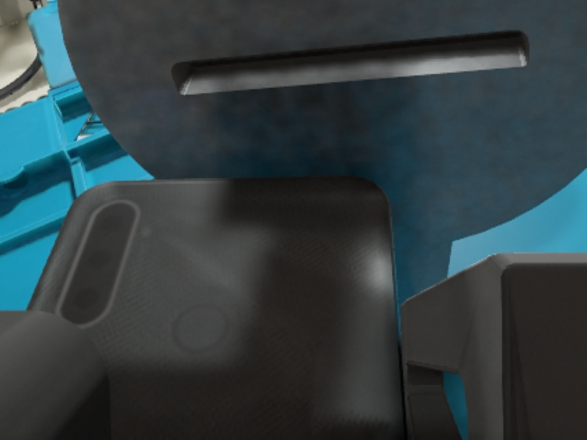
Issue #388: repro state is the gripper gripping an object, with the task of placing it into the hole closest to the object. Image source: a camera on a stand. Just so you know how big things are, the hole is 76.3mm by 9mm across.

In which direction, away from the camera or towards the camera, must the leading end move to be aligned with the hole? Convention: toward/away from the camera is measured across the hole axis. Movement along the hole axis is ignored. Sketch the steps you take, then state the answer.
Leading end at (232, 185), hole at (340, 64)
Gap along the axis ≈ 4.5 mm
Pushed straight in, it lands at (235, 172)
Its miss has a component of 128.0 px away from the camera
Scale that way ≈ 3.28 px/mm
Offset = 128.0 / 3.28 = 39.0 mm
=> Towards
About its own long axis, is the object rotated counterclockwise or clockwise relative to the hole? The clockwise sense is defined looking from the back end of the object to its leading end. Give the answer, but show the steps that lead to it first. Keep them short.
Across its leading end, its midline runs from (100, 188) to (368, 182)
Matched to the hole, that would run from (105, 199) to (367, 170)
So it's rolled about 7° clockwise
=> Clockwise
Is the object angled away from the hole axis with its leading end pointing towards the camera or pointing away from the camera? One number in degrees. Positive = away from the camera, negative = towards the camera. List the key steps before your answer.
Leading end at (232, 185)
50 mm back along its center line: (198, 376)
If it were straight, that would be at (177, 376)
The difference has a component of 3.1 px towards the camera
At about 2.71 px/mm, that's 3.1 / 2.71 = 1.1 mm
Its back end leans asin(1.1 / 50) = 1° that way, so its leading end points away from the camera
=> 1
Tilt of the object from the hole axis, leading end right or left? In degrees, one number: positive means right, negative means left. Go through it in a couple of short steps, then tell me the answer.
Leading end at (232, 185)
50 mm back along its center line: (198, 376)
If it were straight, that would be at (177, 376)
The difference has a component of 21.3 px right
At about 5.39 px/mm, that's 21.3 / 5.39 = 4.0 mm
Its back end leans asin(4.0 / 50) = 5° that way, so its leading end points left
=> -5
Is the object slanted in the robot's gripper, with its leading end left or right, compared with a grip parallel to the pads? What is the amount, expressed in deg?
0°
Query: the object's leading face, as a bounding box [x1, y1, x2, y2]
[100, 171, 368, 198]
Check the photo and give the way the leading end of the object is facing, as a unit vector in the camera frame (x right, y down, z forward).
[0.05, -0.62, 0.78]
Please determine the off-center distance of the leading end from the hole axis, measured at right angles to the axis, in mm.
42.8 mm
